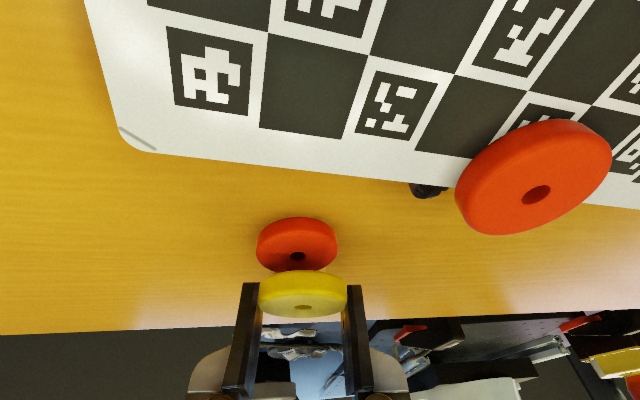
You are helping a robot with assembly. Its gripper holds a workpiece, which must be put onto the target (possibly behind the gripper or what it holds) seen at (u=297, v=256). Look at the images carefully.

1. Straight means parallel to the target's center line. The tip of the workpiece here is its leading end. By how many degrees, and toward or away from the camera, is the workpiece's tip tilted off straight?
6.2 degrees, toward the camera.
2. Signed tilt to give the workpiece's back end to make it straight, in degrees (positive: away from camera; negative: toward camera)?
-6.2°
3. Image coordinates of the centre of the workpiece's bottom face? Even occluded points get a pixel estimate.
(303, 285)
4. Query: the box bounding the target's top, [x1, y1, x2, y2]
[256, 232, 338, 275]
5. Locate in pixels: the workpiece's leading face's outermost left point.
(258, 286)
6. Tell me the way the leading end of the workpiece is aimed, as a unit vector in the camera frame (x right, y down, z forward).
[-0.02, -0.82, 0.58]
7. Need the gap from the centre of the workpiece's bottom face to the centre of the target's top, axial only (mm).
14.3
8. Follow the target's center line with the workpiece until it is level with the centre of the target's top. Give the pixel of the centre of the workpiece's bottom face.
(301, 256)
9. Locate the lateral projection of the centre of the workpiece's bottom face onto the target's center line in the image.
(299, 285)
